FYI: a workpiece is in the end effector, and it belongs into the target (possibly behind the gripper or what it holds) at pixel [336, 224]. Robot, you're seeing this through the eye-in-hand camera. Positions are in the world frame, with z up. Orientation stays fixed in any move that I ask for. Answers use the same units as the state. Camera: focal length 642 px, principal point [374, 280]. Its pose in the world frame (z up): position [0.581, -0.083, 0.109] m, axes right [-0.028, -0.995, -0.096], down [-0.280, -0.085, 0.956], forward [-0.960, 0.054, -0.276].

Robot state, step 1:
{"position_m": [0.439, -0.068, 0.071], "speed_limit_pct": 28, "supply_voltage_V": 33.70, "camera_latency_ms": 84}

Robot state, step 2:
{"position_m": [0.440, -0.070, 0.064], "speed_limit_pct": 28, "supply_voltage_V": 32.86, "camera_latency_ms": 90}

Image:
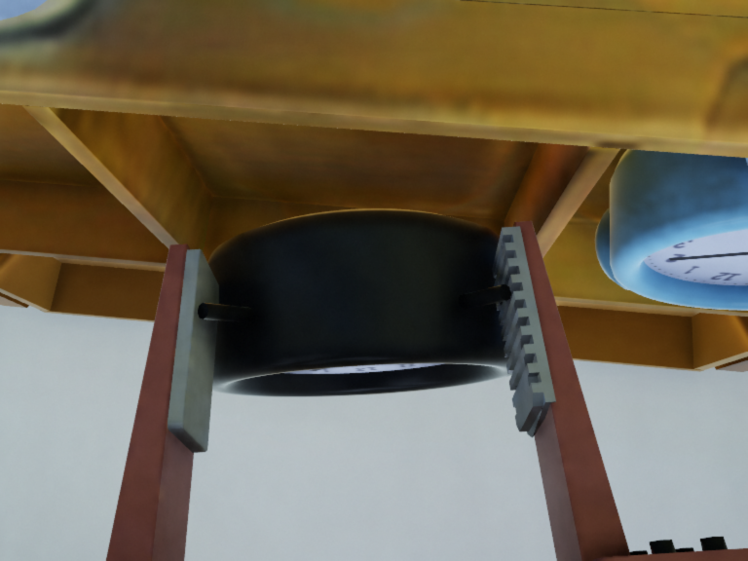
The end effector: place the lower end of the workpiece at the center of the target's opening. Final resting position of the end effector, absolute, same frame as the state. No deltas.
[0.431, -0.062, 0.052]
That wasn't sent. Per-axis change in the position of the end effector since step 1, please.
[0.001, -0.002, -0.007]
